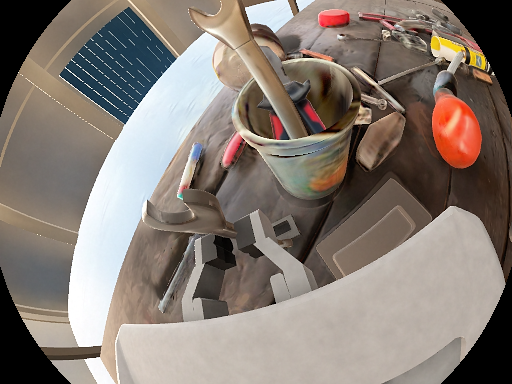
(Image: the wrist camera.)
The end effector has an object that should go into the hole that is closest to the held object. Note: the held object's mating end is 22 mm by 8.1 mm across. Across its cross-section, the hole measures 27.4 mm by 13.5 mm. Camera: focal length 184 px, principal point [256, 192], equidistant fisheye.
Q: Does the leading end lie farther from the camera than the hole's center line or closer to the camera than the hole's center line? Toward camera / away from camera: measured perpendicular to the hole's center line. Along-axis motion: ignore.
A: Closer
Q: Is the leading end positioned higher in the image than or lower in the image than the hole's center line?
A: Lower
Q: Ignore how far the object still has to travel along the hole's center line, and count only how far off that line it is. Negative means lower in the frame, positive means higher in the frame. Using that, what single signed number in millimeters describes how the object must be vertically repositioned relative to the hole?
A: +14.1 mm
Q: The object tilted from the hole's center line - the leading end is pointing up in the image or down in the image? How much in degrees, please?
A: 0.5 degrees up
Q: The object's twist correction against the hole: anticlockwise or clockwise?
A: The twist correction is anticlockwise.
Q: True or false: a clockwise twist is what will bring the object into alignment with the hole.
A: False
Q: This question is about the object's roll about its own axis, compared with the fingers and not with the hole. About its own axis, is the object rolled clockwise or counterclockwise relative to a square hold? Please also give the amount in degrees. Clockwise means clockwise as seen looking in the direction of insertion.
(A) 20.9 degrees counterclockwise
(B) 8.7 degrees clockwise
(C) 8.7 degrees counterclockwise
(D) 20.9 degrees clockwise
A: B
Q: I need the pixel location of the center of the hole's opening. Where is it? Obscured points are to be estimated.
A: [279, 229]
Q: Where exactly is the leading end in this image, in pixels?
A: [285, 245]
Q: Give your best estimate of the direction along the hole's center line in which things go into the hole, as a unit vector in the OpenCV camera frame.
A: [0.38, 0.34, 0.86]
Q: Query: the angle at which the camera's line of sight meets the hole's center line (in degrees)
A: 17.6
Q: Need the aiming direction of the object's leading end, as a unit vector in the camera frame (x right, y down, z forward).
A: [0.38, 0.33, 0.87]
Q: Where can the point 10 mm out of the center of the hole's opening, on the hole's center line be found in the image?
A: [277, 228]
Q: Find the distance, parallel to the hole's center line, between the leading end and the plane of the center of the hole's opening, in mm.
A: Can't tell exactly at this size: roughly 0 to 17 mm. A closer look would settle it.
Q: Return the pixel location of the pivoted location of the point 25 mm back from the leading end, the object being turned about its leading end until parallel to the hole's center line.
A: [279, 243]
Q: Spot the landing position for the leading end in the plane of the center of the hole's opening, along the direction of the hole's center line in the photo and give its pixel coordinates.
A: [285, 245]
